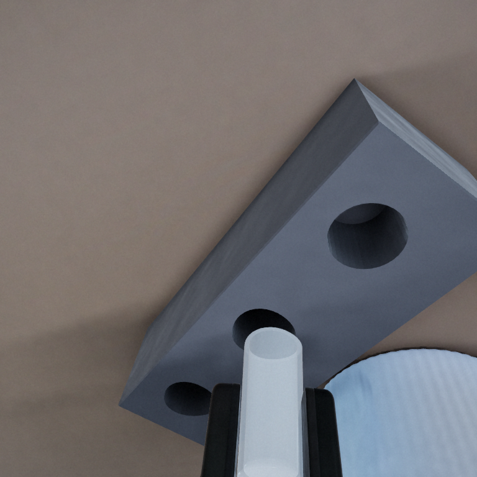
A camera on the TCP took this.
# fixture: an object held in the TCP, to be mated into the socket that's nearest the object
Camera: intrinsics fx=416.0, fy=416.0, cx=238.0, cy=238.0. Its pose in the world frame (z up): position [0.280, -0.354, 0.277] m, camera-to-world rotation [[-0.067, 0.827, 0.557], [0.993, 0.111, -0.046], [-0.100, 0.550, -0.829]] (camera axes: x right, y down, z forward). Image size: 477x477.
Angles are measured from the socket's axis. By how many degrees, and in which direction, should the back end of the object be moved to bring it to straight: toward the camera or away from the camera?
7°, toward the camera
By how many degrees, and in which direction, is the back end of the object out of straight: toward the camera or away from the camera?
7°, away from the camera
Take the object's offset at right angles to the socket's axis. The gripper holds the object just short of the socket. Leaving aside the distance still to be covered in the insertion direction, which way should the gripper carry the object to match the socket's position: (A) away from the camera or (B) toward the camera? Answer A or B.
B
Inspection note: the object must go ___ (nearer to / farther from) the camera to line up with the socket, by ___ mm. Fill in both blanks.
Nearer to, 2.4 mm
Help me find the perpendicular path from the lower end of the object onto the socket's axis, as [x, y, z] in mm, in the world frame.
[-2.2, -3.0, 0.0]
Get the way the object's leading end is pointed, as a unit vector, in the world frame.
[-0.12, -0.03, -0.99]
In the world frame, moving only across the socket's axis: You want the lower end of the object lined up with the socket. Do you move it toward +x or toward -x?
-x
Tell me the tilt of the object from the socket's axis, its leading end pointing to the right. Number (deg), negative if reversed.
-1
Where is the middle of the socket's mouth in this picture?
(262, 333)
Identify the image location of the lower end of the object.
(272, 345)
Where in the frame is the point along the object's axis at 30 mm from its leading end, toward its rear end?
(270, 460)
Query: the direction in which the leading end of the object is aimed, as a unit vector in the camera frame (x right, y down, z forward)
[0.08, -0.64, 0.76]
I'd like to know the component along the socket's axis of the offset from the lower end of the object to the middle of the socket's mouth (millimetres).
2.0 mm
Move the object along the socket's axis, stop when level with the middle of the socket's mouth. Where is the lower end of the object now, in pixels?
(272, 339)
